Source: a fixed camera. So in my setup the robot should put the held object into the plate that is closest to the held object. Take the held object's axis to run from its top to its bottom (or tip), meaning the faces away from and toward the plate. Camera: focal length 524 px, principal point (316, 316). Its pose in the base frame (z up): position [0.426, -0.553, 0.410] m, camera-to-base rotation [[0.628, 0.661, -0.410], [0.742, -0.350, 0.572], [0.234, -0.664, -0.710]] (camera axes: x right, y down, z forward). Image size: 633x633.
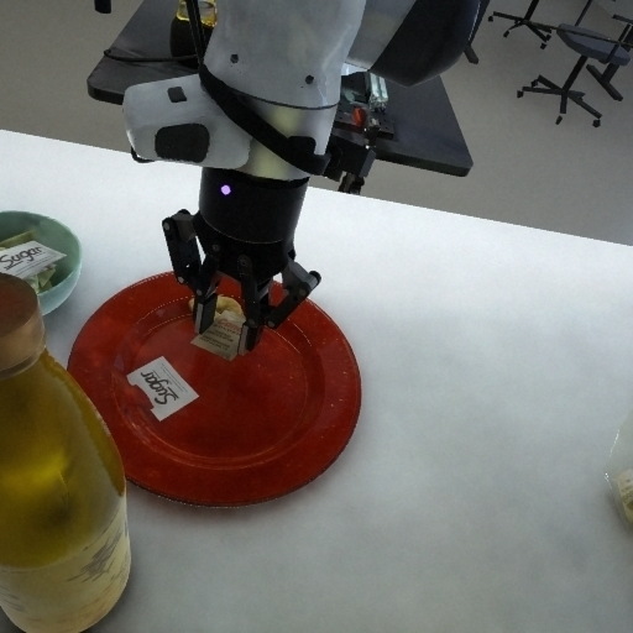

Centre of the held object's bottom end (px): (228, 333)
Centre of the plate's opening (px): (222, 366)
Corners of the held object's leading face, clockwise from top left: (190, 342), (227, 308), (264, 325), (230, 362)
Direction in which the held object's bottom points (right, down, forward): [-0.23, 0.76, 0.61]
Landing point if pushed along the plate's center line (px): (226, 347)
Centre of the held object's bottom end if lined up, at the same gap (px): (225, 352)
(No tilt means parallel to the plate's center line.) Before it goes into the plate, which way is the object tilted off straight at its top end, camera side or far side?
Far side
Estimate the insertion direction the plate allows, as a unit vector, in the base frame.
[0.00, 0.00, -1.00]
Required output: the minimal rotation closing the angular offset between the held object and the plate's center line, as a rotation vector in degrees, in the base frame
[5, 6, 0]
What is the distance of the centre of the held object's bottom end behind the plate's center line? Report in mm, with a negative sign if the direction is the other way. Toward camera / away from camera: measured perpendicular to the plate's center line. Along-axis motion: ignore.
22
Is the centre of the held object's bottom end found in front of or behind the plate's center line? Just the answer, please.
Behind
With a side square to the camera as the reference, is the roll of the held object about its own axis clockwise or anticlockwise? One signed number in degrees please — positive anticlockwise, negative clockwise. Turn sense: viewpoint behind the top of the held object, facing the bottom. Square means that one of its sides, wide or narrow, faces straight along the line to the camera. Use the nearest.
-25
